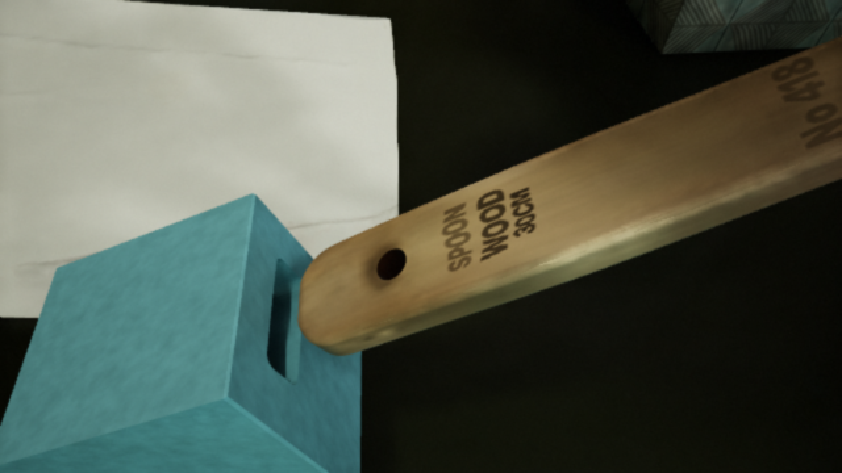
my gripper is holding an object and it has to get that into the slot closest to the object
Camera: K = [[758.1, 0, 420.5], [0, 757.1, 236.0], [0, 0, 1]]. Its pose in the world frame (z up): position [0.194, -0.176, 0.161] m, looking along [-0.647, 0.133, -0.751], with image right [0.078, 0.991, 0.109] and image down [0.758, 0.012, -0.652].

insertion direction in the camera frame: [-0.91, 0.31, 0.28]

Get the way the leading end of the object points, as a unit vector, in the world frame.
[-0.06, -0.78, -0.62]
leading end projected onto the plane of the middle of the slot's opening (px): x=287, y=318

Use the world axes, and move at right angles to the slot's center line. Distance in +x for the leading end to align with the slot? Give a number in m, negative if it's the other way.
0.000

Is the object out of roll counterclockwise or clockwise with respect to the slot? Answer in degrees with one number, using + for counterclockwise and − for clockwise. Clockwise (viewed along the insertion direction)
+4
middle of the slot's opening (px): x=286, y=319

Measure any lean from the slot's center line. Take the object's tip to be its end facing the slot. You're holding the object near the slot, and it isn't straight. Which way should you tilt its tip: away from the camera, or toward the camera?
toward

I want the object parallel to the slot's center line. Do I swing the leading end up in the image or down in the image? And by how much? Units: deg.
up, 3°

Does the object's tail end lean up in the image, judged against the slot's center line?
yes
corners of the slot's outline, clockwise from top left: x=277, y=253, x=304, y=282, x=297, y=389, x=265, y=362
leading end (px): x=307, y=312

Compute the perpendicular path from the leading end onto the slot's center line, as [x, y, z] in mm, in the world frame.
[0.4, -0.2, 0.2]
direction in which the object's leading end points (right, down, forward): [-0.85, 0.35, 0.40]
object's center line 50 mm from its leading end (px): x=550, y=215
